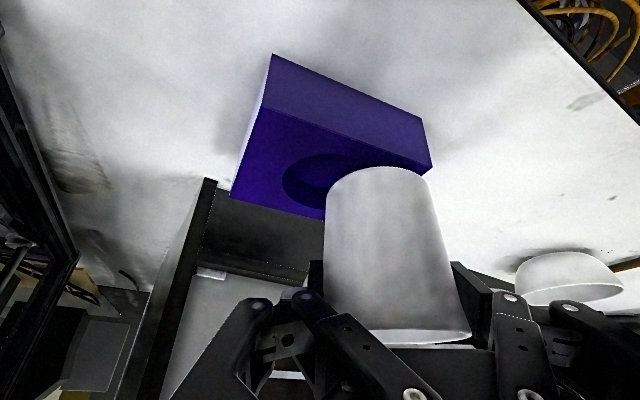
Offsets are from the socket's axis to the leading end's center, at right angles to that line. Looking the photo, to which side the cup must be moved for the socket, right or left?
Left

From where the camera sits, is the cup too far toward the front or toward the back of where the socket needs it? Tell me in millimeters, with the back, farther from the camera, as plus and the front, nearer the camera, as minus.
-7 mm

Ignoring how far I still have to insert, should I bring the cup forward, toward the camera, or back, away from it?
I should bring it back.
